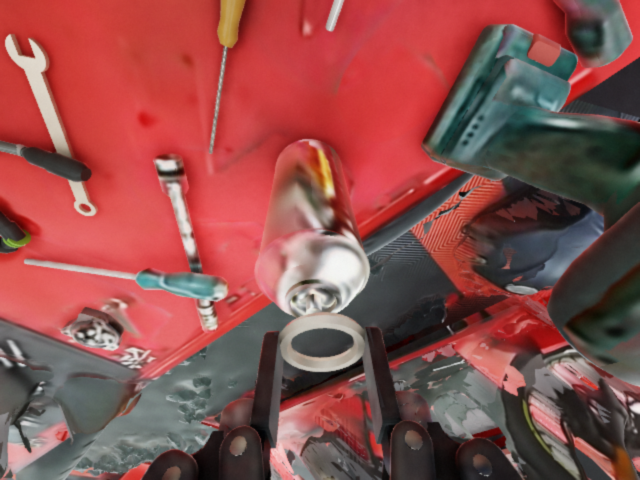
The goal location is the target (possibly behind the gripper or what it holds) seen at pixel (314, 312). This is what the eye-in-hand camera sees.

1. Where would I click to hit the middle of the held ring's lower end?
[322, 338]
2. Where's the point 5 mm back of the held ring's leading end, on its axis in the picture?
[322, 348]
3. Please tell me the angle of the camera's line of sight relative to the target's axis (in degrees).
53
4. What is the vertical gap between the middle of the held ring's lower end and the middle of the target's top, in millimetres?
14.6
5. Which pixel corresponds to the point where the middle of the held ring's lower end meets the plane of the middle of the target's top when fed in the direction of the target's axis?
[320, 312]
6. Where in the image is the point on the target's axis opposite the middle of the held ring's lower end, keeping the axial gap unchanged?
[314, 338]
